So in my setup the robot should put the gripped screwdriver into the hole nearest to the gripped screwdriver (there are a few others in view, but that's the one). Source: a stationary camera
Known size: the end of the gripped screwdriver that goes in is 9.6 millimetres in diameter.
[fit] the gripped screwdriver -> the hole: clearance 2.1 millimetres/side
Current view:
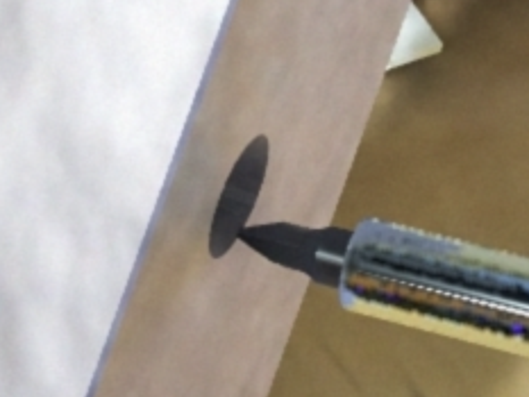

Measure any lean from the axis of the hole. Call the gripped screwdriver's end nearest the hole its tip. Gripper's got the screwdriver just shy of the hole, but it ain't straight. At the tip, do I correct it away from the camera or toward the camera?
Toward
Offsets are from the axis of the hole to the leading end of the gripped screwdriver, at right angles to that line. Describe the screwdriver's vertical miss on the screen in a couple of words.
Too far down
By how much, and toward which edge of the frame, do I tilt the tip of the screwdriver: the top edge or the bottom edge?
8° toward the top edge
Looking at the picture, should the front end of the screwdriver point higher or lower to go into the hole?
higher
